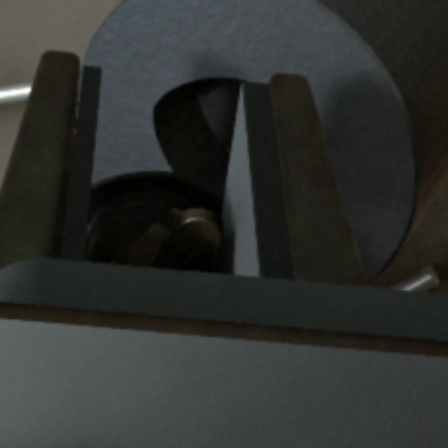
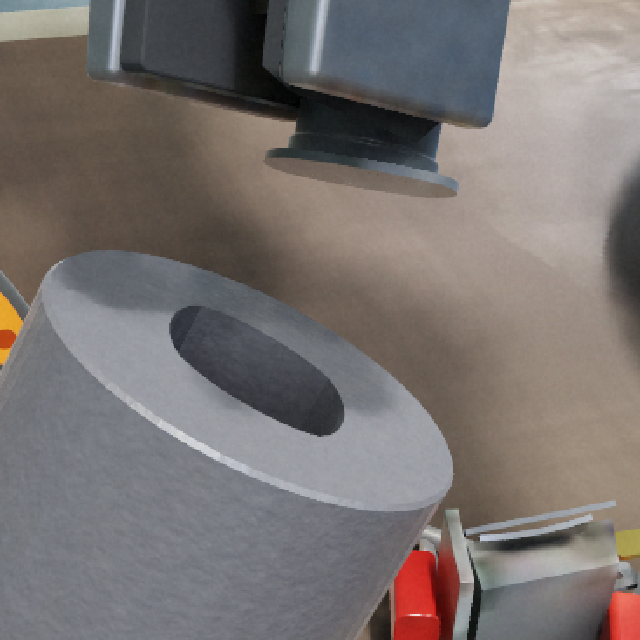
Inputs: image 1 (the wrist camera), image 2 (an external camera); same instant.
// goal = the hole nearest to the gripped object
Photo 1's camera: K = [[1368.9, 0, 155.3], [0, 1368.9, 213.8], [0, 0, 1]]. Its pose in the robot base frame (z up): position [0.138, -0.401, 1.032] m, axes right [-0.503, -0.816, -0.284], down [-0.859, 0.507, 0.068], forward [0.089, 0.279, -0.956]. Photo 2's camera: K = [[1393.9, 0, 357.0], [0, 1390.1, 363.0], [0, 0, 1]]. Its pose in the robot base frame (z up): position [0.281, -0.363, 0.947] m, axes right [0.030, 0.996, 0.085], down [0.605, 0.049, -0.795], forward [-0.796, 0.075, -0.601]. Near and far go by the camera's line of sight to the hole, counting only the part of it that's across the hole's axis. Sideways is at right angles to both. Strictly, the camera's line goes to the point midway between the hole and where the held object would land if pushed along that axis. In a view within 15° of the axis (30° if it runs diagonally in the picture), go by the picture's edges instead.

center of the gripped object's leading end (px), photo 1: (153, 239)
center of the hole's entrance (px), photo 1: (236, 151)
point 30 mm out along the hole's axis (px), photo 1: (131, 258)
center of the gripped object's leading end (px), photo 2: (358, 178)
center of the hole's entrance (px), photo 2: (257, 367)
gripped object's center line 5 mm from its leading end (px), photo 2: (367, 132)
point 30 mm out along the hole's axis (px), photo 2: (382, 134)
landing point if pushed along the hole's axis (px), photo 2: (258, 366)
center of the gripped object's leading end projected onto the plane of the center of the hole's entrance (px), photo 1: (237, 154)
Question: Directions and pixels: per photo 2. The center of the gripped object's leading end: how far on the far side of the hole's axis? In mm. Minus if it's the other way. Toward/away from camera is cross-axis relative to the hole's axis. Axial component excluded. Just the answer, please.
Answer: 0.3
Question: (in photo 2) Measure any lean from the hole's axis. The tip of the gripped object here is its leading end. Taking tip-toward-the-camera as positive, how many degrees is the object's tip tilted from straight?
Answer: 18.2 degrees
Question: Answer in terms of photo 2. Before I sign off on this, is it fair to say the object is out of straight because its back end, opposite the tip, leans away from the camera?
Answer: Yes
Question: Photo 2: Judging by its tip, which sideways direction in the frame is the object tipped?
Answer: Right
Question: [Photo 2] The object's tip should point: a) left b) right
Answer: a
